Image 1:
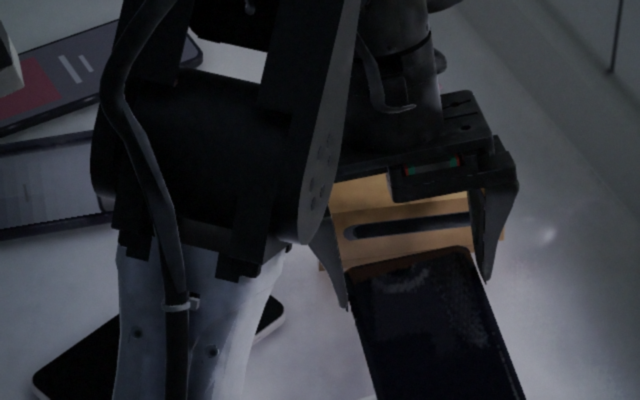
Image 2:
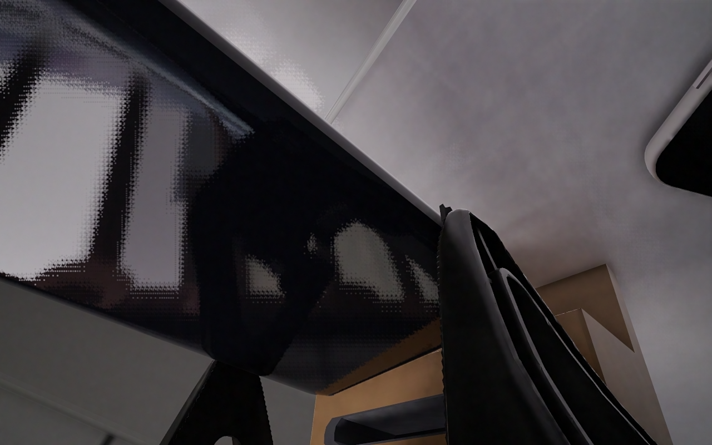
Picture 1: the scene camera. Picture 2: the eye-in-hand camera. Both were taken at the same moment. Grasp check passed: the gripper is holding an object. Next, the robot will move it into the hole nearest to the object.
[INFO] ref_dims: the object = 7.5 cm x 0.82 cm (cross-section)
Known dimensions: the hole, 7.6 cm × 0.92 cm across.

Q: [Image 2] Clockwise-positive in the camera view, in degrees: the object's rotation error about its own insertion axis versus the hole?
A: -6°
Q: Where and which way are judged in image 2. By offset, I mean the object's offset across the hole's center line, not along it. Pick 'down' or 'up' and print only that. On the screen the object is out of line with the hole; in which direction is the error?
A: up
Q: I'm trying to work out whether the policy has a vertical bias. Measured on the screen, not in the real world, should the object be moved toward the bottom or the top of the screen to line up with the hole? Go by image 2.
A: Bottom
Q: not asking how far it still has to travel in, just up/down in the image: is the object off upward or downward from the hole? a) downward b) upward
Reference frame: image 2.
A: b
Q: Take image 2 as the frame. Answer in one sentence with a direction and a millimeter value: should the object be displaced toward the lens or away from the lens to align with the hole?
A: It should be displaced 5.0 mm away from the lens.
